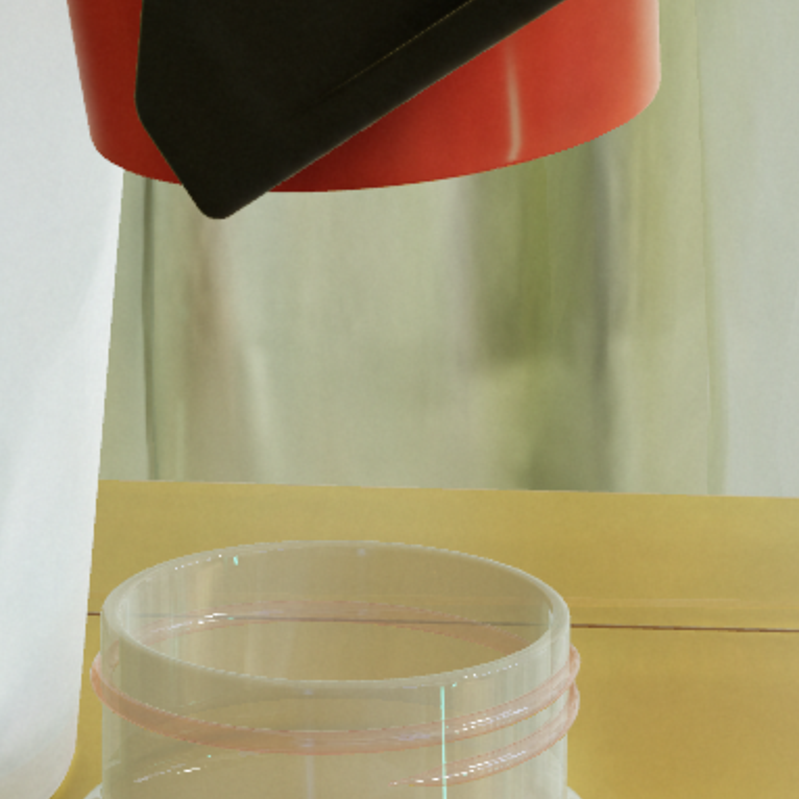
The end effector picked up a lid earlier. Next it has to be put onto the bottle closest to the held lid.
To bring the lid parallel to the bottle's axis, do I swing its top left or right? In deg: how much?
6 degrees right

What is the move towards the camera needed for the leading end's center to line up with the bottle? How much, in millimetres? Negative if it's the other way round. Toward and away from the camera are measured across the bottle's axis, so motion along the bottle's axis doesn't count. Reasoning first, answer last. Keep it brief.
Leading end at (375, 107), bottle at (336, 608)
Gap along the axis ≈ 50.0 mm
Pushed straight on, it lands at (370, 639)
Its miss has a component of 30.8 px towards the camera
Scale that way ≈ 3.4 px/mm
Offset = 30.8 / 3.4 = 9.1 mm
Answer: -9.1

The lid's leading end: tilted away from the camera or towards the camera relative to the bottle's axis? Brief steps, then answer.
If it were straight, the lid would be seen about 77° from end-on
It's seen about 74° from end-on
Its top leans 77 - 74 = 3° towards the camera, so its leading end points away from the camera
Answer: away

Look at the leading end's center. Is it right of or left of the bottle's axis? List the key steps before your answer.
Leading end at (375, 107), bottle at (336, 608)
Gap along the axis ≈ 50.0 mm
Pushed straight on, it lands at (370, 639)
Its miss has a component of 34.3 px right
Scale that way ≈ 10.75 px/mm
Offset = 34.3 / 10.75 = 3.2 mm
Answer: right
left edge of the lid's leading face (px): (90, 134)
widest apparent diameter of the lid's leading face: 572 px
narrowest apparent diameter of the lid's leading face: 156 px
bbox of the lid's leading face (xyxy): [91, 28, 661, 194]
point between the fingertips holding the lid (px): (308, 66)
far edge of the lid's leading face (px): (373, 33)
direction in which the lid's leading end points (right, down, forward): [0.09, 0.92, 0.37]
